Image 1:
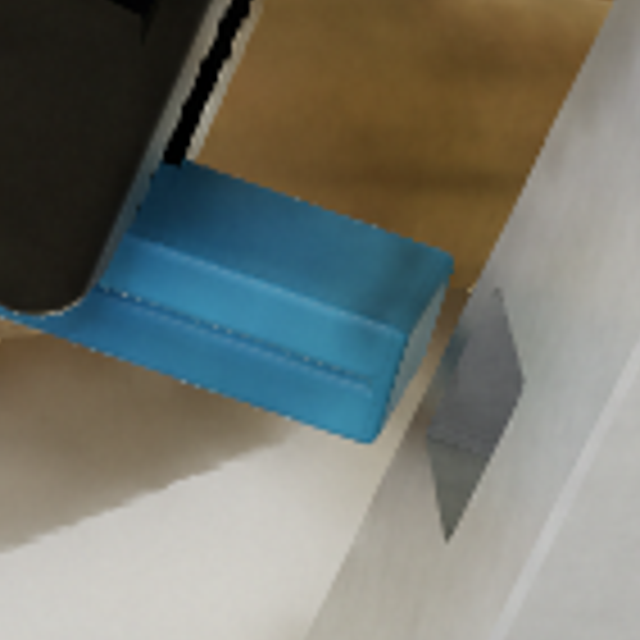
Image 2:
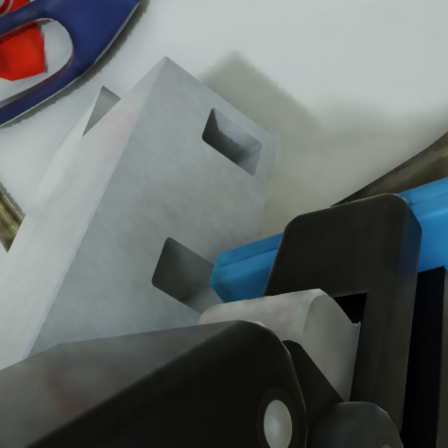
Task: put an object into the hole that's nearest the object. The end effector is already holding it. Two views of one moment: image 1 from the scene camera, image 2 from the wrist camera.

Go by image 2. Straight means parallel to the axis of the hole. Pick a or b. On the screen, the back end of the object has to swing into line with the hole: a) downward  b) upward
b
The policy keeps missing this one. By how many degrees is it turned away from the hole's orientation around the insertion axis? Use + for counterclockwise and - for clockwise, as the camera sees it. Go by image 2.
-7°
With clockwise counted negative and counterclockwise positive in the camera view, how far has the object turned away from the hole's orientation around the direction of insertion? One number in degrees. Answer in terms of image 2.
-7°
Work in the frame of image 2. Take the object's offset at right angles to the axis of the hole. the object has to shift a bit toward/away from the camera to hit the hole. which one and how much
toward, 4.8 mm
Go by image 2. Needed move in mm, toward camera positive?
4.8 mm
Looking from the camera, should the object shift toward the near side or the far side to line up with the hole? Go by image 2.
Near side
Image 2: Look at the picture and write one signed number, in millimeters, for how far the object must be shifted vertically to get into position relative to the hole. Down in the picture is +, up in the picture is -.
-5.2 mm
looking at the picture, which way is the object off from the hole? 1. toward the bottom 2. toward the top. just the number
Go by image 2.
1
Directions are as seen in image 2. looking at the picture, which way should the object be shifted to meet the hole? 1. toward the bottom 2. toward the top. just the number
2
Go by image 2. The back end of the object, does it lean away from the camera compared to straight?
Yes
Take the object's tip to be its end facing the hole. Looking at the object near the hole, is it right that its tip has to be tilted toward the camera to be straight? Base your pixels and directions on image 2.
No
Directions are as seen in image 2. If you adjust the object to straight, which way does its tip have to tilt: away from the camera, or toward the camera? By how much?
Away from the camera, 16 degrees
